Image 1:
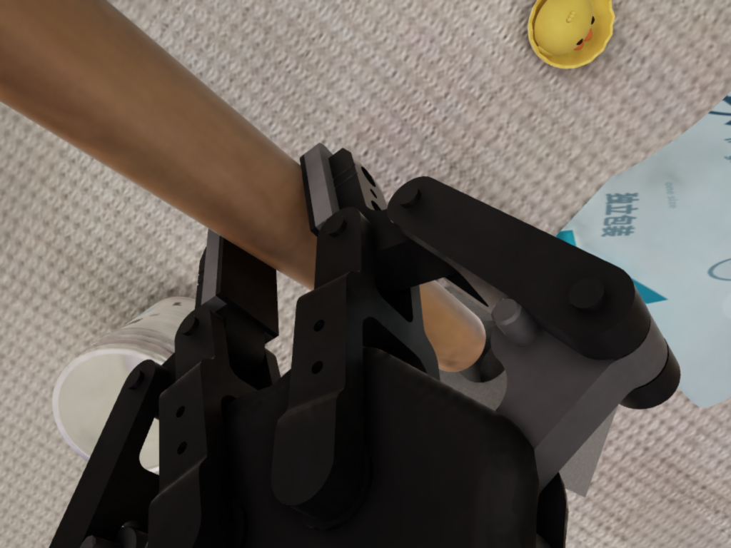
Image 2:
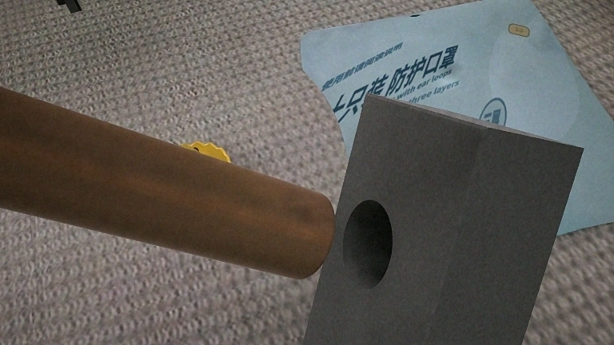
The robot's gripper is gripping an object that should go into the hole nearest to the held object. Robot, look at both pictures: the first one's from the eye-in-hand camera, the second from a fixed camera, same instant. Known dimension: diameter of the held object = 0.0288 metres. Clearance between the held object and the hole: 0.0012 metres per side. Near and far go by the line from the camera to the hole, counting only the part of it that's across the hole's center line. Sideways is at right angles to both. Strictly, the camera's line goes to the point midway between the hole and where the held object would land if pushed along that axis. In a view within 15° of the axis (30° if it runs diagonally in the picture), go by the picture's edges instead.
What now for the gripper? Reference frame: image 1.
Swing the object's back end 10° away from the camera, pivoting on its leading end. Shift the object 3.6 mm up in the image and 3.5 mm away from the camera. Then push it straight in.
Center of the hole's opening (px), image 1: (483, 350)
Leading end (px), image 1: (456, 341)
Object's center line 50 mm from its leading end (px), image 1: (402, 302)
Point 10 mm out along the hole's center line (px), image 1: (472, 343)
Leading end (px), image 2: (310, 236)
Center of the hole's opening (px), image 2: (366, 244)
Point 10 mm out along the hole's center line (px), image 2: (341, 242)
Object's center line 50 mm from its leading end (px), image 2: (166, 195)
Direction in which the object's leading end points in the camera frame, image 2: [0.81, 0.28, 0.51]
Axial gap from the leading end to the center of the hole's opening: 24.8 mm
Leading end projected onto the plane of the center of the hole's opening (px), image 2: (374, 242)
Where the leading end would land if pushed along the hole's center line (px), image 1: (484, 360)

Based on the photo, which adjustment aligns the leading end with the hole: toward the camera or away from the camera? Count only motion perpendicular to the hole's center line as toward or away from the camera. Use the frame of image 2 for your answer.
Away

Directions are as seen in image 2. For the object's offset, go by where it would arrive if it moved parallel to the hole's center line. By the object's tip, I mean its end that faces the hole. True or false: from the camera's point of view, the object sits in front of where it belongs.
True
